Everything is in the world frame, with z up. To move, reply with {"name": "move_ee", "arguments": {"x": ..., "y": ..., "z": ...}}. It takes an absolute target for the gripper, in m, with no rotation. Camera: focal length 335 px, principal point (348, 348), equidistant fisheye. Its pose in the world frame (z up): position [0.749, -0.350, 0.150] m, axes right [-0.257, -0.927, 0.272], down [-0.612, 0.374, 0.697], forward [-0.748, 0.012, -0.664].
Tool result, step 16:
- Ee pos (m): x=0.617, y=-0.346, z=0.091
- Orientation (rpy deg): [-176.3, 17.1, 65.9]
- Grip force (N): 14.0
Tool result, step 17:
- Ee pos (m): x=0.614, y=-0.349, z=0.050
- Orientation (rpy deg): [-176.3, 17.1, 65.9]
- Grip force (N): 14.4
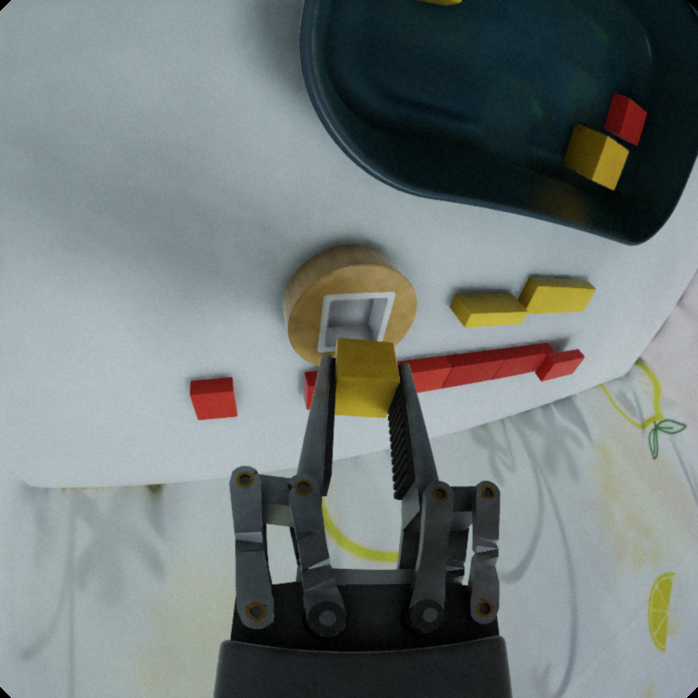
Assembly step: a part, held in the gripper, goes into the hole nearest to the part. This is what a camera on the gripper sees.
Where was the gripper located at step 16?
x=0.617, y=-0.346, z=0.091
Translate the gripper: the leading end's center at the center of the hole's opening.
{"name": "move_ee", "arguments": {"x": 0.624, "y": -0.353, "z": 0.033}}
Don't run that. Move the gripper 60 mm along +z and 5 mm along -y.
{"name": "move_ee", "arguments": {"x": 0.614, "y": -0.354, "z": 0.110}}
